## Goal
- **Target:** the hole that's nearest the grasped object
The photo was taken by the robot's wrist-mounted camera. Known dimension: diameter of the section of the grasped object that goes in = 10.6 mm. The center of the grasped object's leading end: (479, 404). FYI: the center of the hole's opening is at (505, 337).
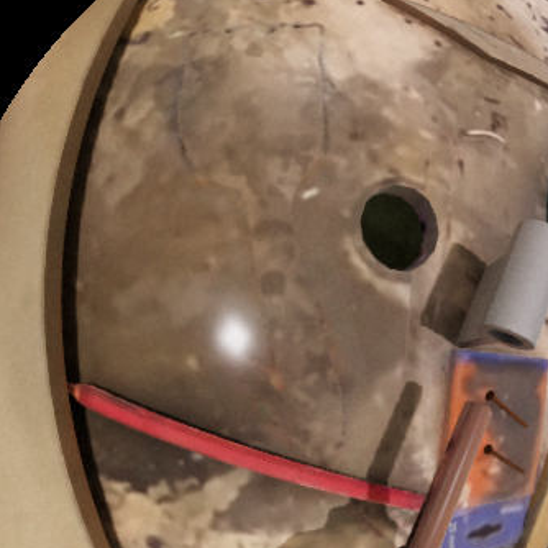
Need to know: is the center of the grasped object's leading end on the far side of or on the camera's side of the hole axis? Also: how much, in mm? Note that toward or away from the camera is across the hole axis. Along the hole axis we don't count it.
Can't tell exactly from this view: probably between 5 mm to the camera's side and 5 mm to the far side. A closer look or another angle would help.
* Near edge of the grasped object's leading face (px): (480, 402)
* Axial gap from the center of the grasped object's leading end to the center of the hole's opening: 25 mm
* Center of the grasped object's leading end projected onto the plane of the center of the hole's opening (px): (504, 337)
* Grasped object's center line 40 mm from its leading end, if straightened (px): (436, 513)
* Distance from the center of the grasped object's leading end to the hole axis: 0 mm
